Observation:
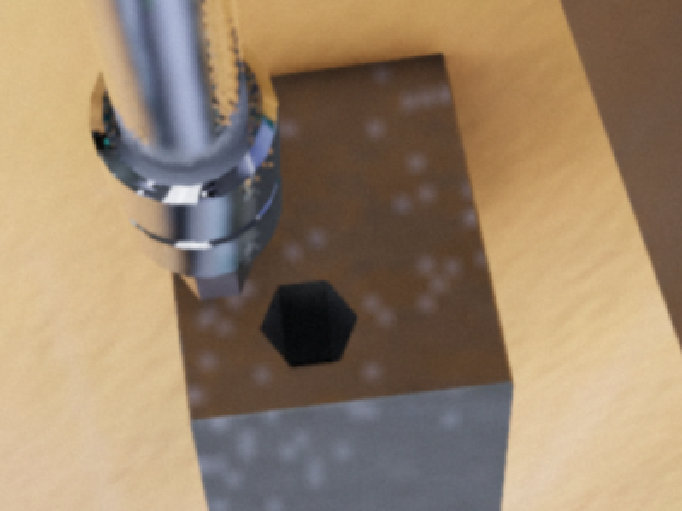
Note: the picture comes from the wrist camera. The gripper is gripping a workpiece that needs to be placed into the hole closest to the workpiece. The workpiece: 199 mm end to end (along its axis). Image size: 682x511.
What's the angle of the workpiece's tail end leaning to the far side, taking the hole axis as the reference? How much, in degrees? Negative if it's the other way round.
-12

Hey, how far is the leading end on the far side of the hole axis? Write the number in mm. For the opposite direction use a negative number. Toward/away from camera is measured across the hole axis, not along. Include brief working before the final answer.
Leading end at (215, 265), hole at (308, 323)
Gap along the axis ≈ 16.2 mm
Pushed straight in, it lands at (227, 339)
Its miss has a component of 8.2 px to the near side
Scale that way ≈ 9.96 px/mm
Offset = 8.2 / 9.96 = 0.8 mm
=> -0.8

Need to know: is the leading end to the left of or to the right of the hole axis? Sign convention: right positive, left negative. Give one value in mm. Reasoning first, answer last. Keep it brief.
Leading end at (215, 265), hole at (308, 323)
Gap along the axis ≈ 16.2 mm
Pushed straight in, it lands at (227, 339)
Its miss has a component of 82.8 px left
Scale that way ≈ 10.75 px/mm
Offset = 82.8 / 10.75 = 7.7 mm
=> -7.7

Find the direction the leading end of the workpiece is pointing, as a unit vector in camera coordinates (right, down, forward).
[0.15, 0.36, 0.92]

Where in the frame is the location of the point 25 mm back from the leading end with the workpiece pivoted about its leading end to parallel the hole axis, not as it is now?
(194, 132)

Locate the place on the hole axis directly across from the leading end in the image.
(302, 248)
